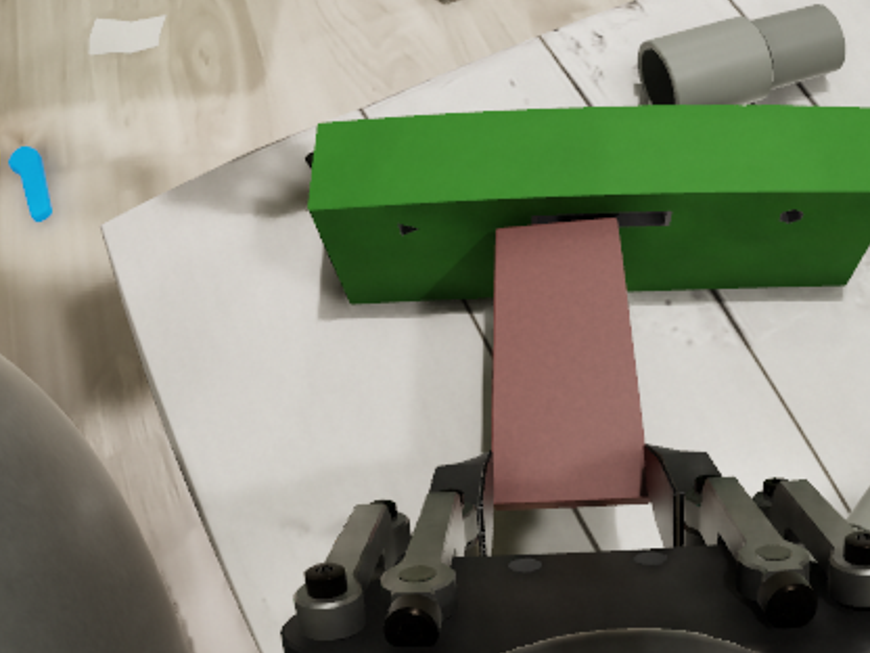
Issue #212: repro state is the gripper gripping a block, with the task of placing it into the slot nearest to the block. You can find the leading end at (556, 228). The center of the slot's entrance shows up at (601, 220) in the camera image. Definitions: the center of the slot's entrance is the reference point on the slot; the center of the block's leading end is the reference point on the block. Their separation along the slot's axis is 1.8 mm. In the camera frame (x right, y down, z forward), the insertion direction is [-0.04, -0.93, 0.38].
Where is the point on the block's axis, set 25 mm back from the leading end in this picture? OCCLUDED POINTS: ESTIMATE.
(560, 301)

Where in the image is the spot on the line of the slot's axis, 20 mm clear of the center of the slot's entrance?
(606, 279)

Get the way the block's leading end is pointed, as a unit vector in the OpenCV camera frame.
[-0.03, -0.91, 0.40]

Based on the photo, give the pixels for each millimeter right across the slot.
3.4

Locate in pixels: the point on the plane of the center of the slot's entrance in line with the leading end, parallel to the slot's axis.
(556, 223)

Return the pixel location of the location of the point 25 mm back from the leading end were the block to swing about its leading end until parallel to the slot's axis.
(561, 302)

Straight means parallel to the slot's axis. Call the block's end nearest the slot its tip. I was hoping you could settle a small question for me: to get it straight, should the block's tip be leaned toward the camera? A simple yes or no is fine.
Yes

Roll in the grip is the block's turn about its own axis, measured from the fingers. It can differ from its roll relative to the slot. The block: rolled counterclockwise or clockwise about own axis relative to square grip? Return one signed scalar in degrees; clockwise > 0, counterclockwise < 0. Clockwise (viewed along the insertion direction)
-5

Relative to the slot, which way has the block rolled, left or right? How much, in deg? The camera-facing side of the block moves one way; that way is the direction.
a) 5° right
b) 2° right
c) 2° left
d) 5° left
d

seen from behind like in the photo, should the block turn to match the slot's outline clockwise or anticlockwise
clockwise

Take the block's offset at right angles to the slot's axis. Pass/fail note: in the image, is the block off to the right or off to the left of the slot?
Off to the left

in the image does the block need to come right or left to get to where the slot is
right
